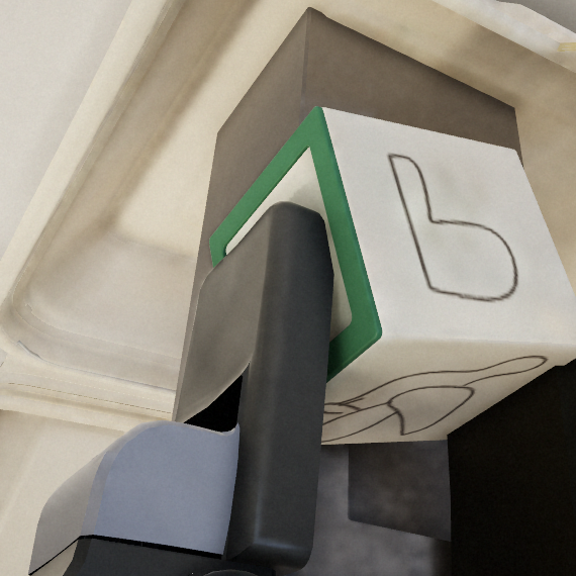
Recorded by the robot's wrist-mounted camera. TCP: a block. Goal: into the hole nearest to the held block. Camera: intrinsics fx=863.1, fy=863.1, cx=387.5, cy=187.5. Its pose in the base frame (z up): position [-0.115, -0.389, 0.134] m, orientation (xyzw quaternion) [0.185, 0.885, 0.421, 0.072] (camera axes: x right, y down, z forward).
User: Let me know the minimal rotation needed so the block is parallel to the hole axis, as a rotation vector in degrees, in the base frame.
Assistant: [-1, 1, -1]
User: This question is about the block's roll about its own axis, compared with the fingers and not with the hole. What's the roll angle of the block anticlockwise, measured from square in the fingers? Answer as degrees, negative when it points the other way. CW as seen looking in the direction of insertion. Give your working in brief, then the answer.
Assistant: Across its leading end, its midline runs from (309, 250) to (352, 445)
Square in the fingers, that would run from (333, 256) to (325, 442)
So it's rolled about 16° anticlockwise
Answer: 16
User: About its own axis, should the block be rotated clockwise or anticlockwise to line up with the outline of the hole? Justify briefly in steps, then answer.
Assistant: Across its leading end, its midline runs from (309, 250) to (352, 445)
Matched to the hole, that would run from (331, 255) to (326, 442)
So it's rolled about 15° anticlockwise
Answer: clockwise
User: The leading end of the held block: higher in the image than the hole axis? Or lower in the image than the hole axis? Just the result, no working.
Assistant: higher
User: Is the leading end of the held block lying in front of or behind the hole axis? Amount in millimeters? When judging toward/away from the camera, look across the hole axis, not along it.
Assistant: in front, 11.2 mm
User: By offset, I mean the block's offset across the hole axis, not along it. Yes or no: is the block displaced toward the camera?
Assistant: Yes
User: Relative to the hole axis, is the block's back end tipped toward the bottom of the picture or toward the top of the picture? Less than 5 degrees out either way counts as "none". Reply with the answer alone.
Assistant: none
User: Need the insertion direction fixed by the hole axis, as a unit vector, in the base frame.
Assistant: [0.83, 0.56, 0.00]
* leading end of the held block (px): (329, 341)
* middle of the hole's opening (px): (445, 434)
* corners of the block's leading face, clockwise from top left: (207, 239), (397, 260), (448, 441), (238, 449)
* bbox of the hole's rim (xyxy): [345, 311, 545, 561]
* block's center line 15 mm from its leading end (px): (388, 287)
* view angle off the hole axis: 43 degrees
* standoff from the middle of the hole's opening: 3.5 mm
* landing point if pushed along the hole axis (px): (316, 352)
